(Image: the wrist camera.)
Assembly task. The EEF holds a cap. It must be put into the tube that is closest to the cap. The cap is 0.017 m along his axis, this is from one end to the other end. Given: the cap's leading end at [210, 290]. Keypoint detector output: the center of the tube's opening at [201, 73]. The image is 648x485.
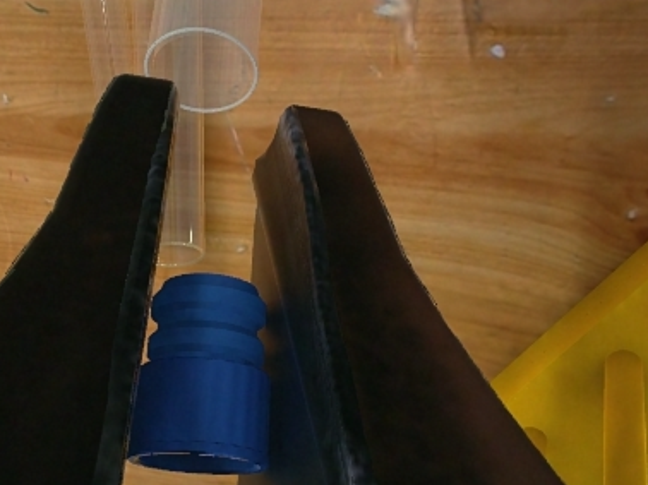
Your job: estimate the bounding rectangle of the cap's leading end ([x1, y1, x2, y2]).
[153, 269, 267, 308]
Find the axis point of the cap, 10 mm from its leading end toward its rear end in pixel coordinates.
[202, 391]
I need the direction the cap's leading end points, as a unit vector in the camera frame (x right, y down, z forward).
[0.05, -0.95, 0.32]
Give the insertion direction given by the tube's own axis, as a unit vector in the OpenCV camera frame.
[0.04, -0.86, 0.50]
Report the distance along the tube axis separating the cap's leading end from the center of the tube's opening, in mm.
24.3
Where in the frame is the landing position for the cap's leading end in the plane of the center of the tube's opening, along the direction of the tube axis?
[226, 101]
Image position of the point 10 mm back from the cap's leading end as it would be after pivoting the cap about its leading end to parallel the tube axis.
[202, 384]
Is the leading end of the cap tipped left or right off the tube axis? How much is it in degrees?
1 degree left
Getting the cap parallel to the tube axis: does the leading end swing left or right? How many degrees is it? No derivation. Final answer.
1 degree right
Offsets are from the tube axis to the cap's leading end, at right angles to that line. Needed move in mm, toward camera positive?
3.9 mm
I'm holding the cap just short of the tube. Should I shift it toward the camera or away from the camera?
I should shift it toward the camera.
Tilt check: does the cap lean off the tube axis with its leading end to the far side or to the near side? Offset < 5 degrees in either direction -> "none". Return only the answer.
near side
